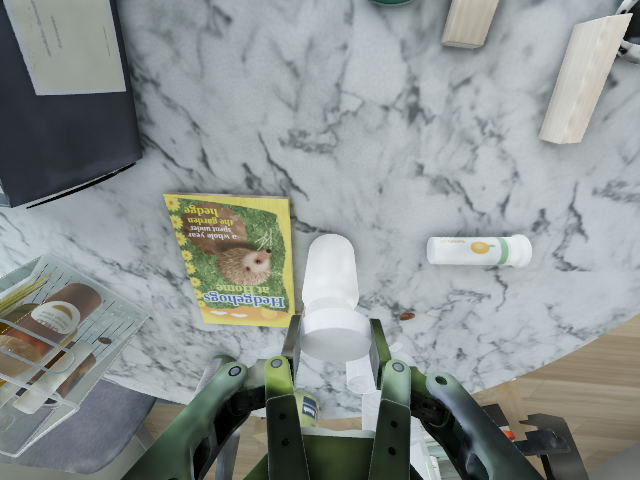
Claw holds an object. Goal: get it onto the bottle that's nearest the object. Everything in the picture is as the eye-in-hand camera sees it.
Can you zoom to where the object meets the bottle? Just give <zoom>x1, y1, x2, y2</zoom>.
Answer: <zoom>260, 180, 420, 340</zoom>
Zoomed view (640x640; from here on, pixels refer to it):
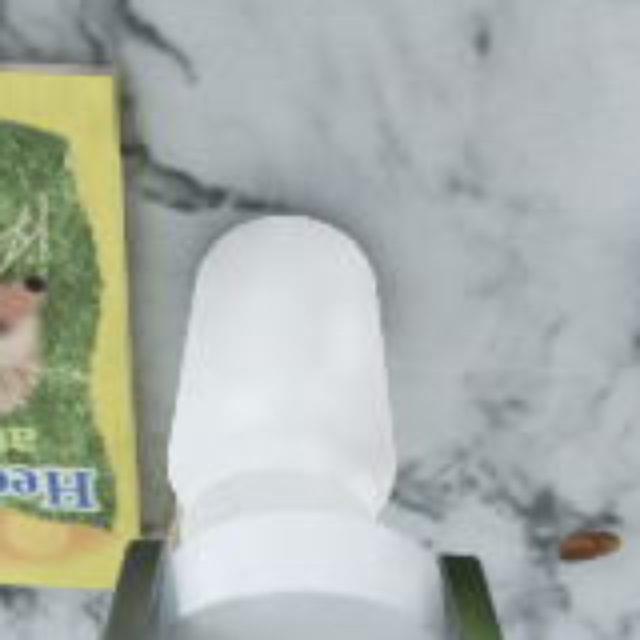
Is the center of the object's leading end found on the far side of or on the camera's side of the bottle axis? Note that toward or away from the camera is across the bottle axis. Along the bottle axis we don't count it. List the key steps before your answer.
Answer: Leading end at [302, 591], bottle at [278, 539]
Gap along the axis ≈ 33.7 mm
Pushed straight on, it lands at [302, 450]
Its miss has a component of 89.6 px towards the camera
Scale that way ≈ 3.57 px/mm
Offset = 89.6 / 3.57 = 25.1 mm
So: Camera's side
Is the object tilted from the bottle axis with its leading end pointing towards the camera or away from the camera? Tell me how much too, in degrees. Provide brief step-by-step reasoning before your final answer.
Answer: If it were straight, the object would be seen about 51° from end-on
It's seen about 61° from end-on
Its back end leans 61 - 51 = 10° away from the camera, so its leading end points towards the camera
So: Towards, 10 degrees
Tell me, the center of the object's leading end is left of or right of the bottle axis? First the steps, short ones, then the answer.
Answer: Leading end at [302, 591], bottle at [278, 539]
Gap along the axis ≈ 33.7 mm
Pushed straight on, it lands at [302, 450]
Its miss has a component of 22.5 px right
Scale that way ≈ 4.95 px/mm
Offset = 22.5 / 4.95 = 4.5 mm
So: Right
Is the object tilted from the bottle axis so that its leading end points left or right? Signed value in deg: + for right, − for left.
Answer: 0
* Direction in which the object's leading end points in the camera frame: [0.05, -0.66, 0.75]
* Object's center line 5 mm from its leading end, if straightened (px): [302, 616]
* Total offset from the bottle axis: 25.5 mm
